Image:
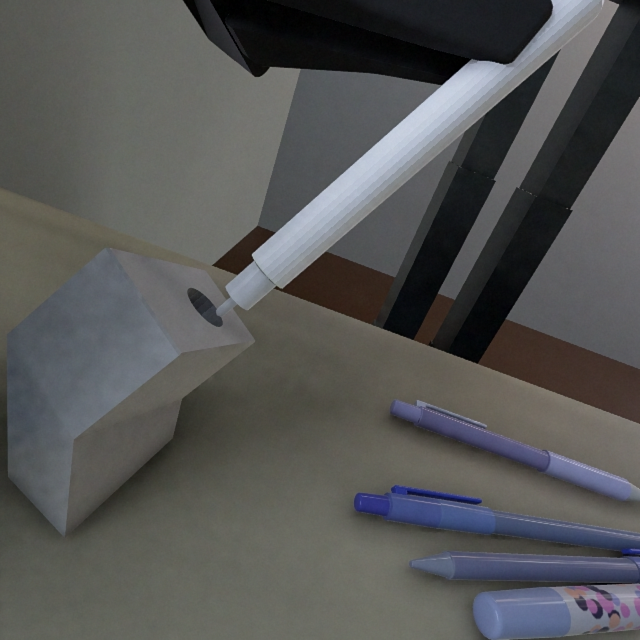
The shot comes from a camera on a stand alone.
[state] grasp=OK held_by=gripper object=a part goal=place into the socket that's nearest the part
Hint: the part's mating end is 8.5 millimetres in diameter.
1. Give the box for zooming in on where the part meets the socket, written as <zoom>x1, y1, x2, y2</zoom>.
<zoom>130, 210, 310, 390</zoom>
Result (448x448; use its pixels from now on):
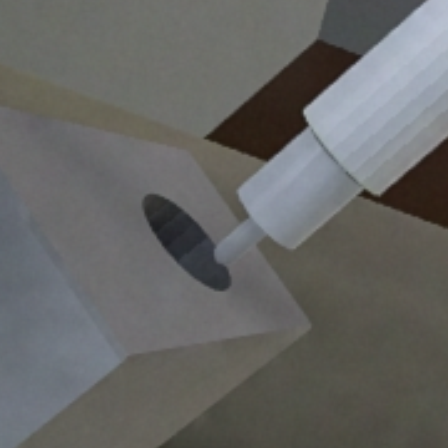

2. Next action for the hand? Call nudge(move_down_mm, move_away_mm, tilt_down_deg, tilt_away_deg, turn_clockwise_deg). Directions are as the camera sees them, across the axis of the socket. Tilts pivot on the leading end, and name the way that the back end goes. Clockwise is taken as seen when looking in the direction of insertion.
nudge(-3.6, 2.1, 2, -1, 0)
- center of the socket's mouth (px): [188, 242]
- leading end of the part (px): [217, 261]
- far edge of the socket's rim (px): [204, 230]
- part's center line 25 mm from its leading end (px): [392, 108]
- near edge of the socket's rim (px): [170, 255]
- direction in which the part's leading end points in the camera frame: [-0.76, 0.63, 0.14]
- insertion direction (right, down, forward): [-0.79, 0.60, 0.15]
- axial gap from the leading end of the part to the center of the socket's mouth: 1.8 mm
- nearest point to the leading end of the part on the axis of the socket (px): [200, 231]
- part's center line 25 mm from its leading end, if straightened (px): [398, 116]
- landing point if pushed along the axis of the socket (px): [204, 271]
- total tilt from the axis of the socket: 3 degrees
